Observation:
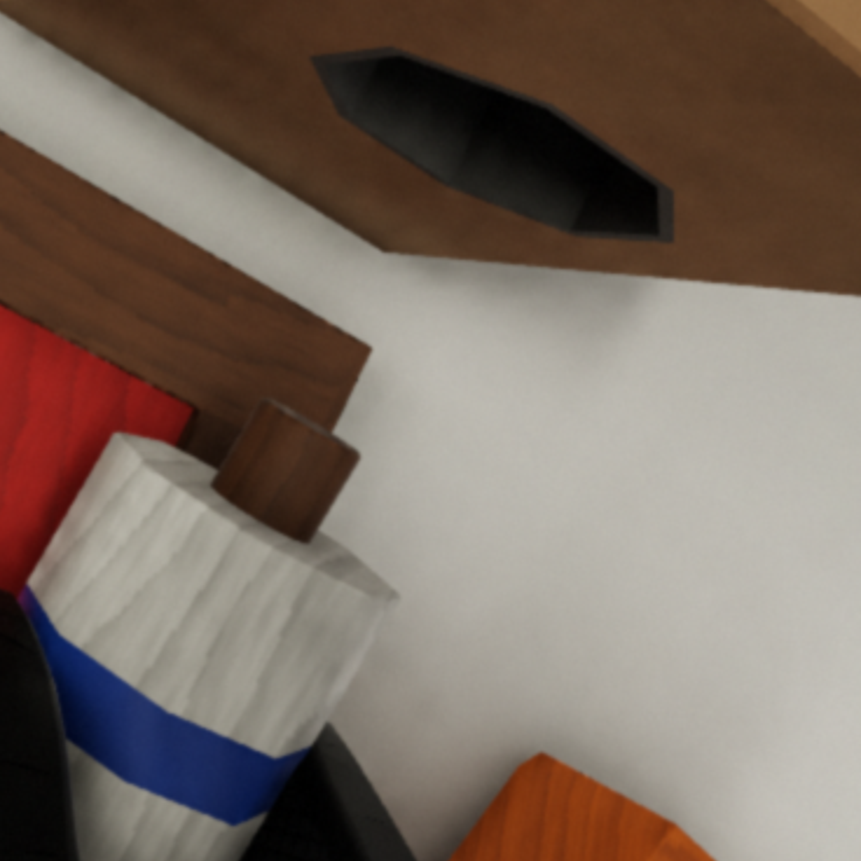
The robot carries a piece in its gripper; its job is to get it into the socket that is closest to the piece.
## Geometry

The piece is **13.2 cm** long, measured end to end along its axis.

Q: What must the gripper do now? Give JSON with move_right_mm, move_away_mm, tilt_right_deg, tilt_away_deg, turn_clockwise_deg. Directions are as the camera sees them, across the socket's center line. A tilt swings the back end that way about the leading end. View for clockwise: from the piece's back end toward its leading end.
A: {"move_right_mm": 3.0, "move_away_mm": -3.5, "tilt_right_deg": 5, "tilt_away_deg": -9, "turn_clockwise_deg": 0}
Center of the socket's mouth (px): (492, 150)
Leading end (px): (312, 425)
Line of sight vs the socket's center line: 74 degrees
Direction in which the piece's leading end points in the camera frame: [0.50, -0.86, -0.11]
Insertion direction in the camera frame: [0.45, -0.89, 0.05]
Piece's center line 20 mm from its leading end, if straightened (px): (197, 658)
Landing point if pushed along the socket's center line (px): (450, 145)
